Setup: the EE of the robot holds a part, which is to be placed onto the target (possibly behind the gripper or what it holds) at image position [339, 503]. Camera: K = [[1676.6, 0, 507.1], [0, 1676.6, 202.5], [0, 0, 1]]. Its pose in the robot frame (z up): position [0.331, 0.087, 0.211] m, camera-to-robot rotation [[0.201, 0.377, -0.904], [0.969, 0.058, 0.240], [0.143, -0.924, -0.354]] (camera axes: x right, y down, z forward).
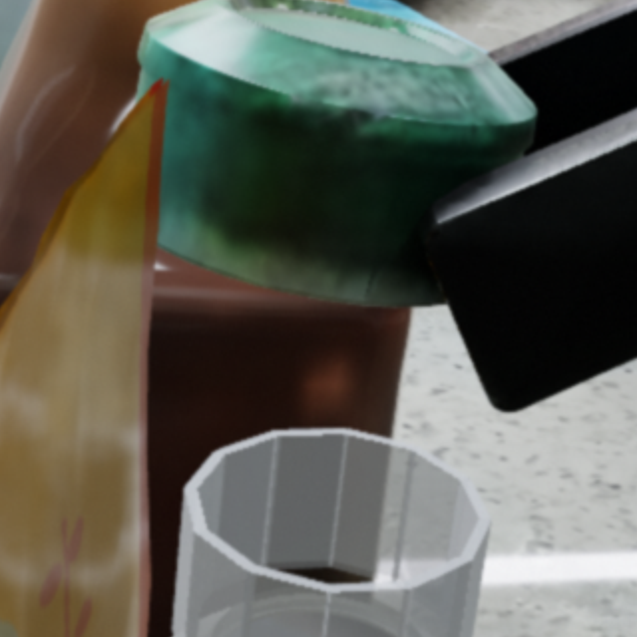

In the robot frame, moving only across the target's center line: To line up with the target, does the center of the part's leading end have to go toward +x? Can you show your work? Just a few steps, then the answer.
Move to the right ≈ 6.7 mm, along [0.16, 0.99, 0.00]
Move further from the camera ≈ -1.4 mm, along [-0.99, 0.16, 0.00]
x: 6.7 × 0.16 + -1.4 × -0.99 = 2.5 mm
Answer: Yes

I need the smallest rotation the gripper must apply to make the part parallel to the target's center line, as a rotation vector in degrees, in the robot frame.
[6, 5, 0]

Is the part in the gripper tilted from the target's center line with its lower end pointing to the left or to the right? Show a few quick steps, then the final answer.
Lower end at (307, 240)
20 mm back along its center line: (345, 55)
If it were straight, that would be at (327, 56)
The difference has a component of 18.1 px to the right
At about 10.01 px/mm, that's 18.1 / 10.01 = 1.8 mm
Its back end leans asin(1.8 / 20) = 5° that way, so its lower end points to the left
Answer: Left

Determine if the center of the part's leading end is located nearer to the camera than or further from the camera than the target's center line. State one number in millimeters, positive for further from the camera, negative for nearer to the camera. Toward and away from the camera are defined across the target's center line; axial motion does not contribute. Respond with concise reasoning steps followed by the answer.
Lower end at (307, 240), target at (339, 503)
Gap along the axis ≈ 30.1 mm
Pushed straight on, it lands at (279, 490)
Its miss has a component of 7.0 px further from the camera
Scale that way ≈ 4.8 px/mm
Offset = 7.0 / 4.8 = 1.5 mm
Answer: 1.5

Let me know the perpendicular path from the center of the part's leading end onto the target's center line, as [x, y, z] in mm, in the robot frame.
[2.5, 6.4, 0.0]

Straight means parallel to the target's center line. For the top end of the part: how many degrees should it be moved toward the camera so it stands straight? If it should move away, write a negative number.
+6°

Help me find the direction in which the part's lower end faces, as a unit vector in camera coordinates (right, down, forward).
[-0.23, 0.94, 0.25]

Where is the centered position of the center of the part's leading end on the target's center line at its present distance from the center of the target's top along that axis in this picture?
(370, 253)

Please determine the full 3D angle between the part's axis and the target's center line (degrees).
8
